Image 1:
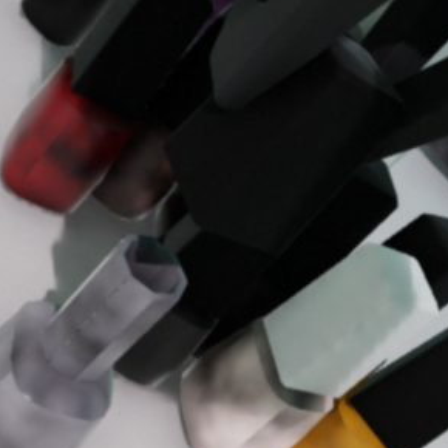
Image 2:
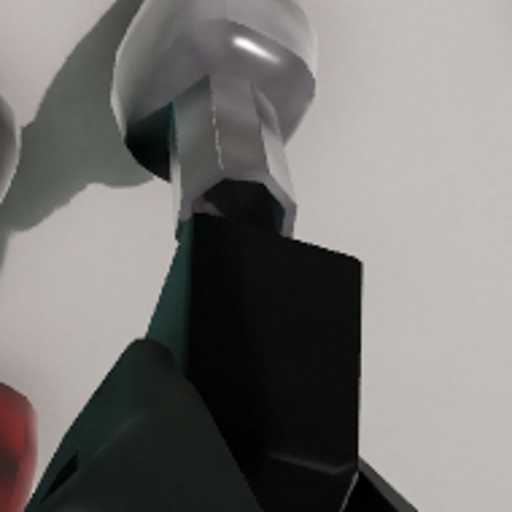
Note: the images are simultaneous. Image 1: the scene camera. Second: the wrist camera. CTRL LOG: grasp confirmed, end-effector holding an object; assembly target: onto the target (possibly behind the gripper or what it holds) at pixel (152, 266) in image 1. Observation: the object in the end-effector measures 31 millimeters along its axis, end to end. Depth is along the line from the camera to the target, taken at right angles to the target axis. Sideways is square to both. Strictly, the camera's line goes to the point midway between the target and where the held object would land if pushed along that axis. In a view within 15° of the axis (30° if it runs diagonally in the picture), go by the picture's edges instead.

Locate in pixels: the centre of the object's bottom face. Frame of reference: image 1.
(221, 199)
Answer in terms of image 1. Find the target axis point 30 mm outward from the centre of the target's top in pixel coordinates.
(258, 157)
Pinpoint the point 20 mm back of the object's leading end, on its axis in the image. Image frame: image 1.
(304, 112)
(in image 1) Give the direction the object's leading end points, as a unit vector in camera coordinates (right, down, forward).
[-0.61, 0.63, 0.48]
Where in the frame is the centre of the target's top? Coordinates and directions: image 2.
(236, 222)
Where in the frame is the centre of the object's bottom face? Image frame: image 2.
(250, 309)
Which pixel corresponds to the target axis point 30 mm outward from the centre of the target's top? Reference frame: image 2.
(257, 367)
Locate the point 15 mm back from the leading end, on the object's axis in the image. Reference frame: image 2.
(247, 400)
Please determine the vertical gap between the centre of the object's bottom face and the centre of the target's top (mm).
20.0
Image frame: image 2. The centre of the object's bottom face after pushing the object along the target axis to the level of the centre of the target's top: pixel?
(237, 218)
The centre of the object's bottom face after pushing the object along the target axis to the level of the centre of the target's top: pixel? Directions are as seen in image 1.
(153, 269)
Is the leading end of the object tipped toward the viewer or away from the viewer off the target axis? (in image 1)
Toward
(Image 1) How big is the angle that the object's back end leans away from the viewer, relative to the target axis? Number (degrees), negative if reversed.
6
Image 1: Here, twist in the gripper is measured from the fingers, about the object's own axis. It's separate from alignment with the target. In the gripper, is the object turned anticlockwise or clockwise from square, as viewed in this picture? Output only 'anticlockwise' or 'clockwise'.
anticlockwise
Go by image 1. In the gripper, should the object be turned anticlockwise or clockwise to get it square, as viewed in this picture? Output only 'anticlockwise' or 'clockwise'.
clockwise
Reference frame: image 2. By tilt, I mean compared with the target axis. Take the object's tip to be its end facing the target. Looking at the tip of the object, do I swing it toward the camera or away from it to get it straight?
Away
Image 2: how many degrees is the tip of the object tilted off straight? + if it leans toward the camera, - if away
+2°
